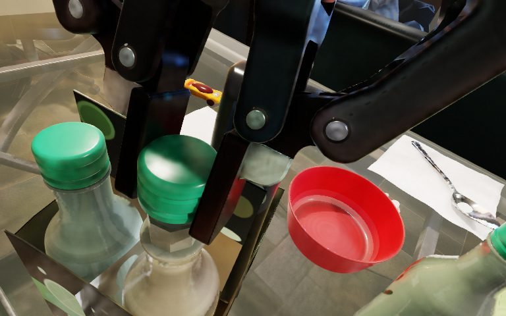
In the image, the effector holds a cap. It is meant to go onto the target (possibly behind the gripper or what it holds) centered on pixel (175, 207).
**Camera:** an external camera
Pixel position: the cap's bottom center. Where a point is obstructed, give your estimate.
(177, 193)
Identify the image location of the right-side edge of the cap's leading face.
(214, 194)
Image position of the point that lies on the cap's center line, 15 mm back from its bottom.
(181, 161)
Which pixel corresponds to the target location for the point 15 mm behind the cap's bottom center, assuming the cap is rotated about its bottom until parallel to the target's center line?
(178, 161)
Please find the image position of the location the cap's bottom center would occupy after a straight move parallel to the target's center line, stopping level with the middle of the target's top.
(177, 208)
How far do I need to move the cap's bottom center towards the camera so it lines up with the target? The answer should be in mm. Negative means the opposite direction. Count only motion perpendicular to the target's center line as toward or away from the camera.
-0.2
